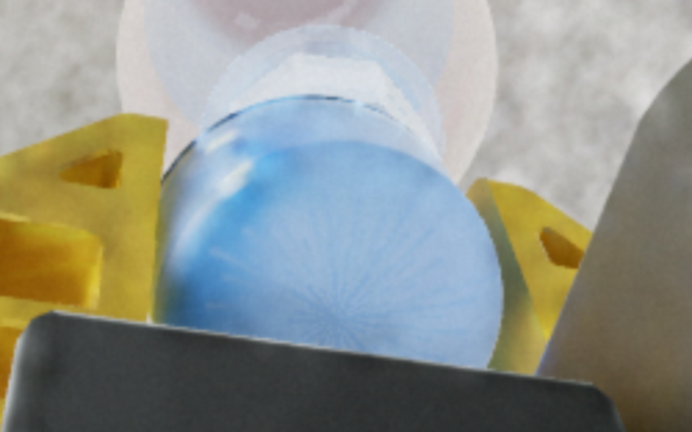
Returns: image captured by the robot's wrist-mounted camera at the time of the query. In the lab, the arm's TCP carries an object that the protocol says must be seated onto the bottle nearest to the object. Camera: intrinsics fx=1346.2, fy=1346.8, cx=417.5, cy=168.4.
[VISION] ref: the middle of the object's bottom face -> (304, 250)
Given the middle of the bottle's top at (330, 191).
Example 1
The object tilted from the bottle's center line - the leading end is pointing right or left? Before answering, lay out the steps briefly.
Leading end at (304, 250)
10 mm back along its center line: (319, 284)
If it were straight, that would be at (307, 289)
The difference has a component of 12.5 px right
At about 10.82 px/mm, that's 12.5 / 10.82 = 1.2 mm
Its rear end leans asin(1.2 / 10) = 7° that way, so its leading end points left
=> left
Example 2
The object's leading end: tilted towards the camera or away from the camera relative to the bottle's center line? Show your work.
If it were straight, the object would be seen about 21° from end-on
It's seen about 20° from end-on
Its rear end leans 21 - 20 = 1° towards the camera, so its leading end points away from the camera
=> away
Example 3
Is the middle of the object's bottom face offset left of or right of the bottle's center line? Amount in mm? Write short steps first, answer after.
Leading end at (304, 250), bottle at (330, 191)
Gap along the axis ≈ 23.6 mm
Pushed straight on, it lands at (297, 178)
Its miss has a component of 30.9 px left
Scale that way ≈ 8.59 px/mm
Offset = 30.9 / 8.59 = 3.6 mm
=> 3.6 mm left
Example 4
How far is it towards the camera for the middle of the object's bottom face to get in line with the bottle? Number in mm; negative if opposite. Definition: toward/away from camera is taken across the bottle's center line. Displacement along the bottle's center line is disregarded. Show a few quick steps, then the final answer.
Leading end at (304, 250), bottle at (330, 191)
Gap along the axis ≈ 23.6 mm
Pushed straight on, it lands at (297, 178)
Its miss has a component of 17.1 px towards the camera
Scale that way ≈ 8.14 px/mm
Offset = 17.1 / 8.14 = 2.1 mm
=> -2.1
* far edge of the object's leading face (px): (324, 397)
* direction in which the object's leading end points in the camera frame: [-0.22, -0.25, 0.94]
